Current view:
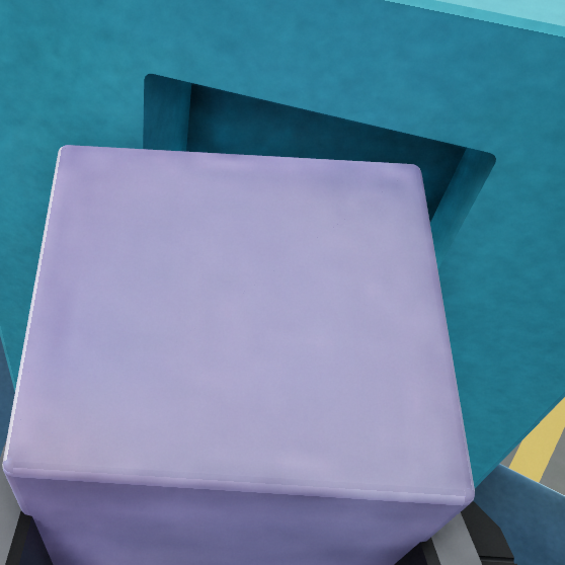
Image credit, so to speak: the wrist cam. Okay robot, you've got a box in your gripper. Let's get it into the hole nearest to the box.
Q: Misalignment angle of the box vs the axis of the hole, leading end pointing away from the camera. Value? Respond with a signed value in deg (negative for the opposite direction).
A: -2

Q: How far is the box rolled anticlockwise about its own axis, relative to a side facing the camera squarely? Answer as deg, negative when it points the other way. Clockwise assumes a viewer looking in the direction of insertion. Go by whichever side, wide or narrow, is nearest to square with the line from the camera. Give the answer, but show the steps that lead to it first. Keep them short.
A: Across its leading end, its midline runs from (73, 256) to (370, 272)
Square to the camera, that would run from (75, 264) to (373, 265)
So it's rolled about 4° clockwise
Final answer: -4

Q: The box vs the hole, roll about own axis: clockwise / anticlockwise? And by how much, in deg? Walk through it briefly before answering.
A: Across its leading end, its midline runs from (73, 256) to (370, 272)
Matched to the hole, that would run from (73, 256) to (370, 272)
So it's rolled about 0°
Final answer: 0°

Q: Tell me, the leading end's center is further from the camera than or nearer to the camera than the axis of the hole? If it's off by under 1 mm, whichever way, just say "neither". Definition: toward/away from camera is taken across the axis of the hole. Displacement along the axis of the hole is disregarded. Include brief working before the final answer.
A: Leading end at (221, 264), hole at (282, 239)
Gap along the axis ≈ 8.8 mm
Pushed straight in, it lands at (235, 229)
Its miss has a component of 5.8 px further from the camera
Scale that way ≈ 4.22 px/mm
Offset = 5.8 / 4.22 = 1.4 mm
Final answer: Further
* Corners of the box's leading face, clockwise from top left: (58, 140), (421, 156), (335, 351), (85, 337)
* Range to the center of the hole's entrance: 13.1 cm
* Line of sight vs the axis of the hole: 45°
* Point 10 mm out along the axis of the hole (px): (267, 281)
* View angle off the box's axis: 51°
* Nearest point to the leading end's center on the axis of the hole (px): (269, 276)
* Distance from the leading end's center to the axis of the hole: 8.4 mm
